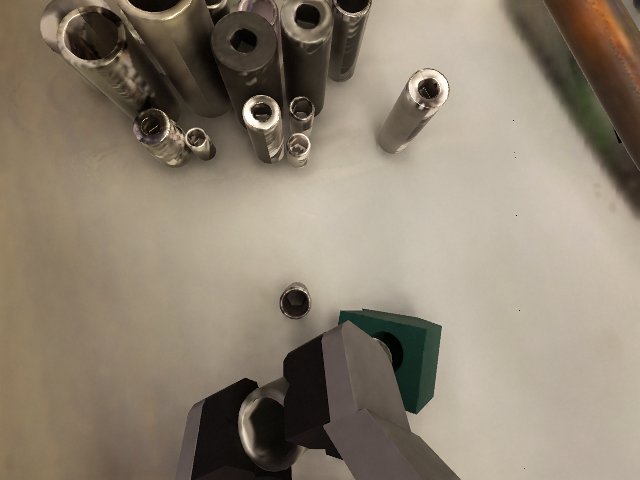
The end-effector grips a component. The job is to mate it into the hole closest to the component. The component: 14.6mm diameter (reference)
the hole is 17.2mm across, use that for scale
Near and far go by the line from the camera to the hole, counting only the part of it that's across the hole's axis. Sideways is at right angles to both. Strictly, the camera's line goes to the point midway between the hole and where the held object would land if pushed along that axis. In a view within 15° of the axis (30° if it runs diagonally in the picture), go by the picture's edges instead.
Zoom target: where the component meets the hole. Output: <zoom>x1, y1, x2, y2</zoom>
<zoom>340, 280, 450, 390</zoom>
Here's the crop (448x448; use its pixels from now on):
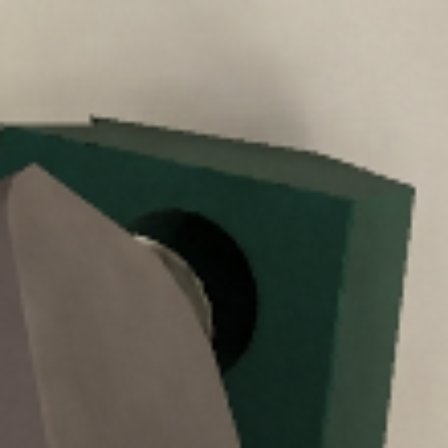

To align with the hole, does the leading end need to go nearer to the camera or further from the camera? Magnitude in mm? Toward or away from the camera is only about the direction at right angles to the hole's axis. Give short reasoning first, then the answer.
Leading end at (133, 319), hole at (175, 296)
Gap along the axis ≈ 23.7 mm
Pushed straight in, it lands at (217, 291)
Its miss has a component of 41.0 px nearer to the camera
Scale that way ≈ 9.32 px/mm
Offset = 41.0 / 9.32 = 4.4 mm
So: 4.4 mm further
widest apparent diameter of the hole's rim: 180 px
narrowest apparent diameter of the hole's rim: 157 px
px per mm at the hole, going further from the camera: 9.2
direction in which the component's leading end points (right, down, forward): [0.44, 0.11, 0.89]
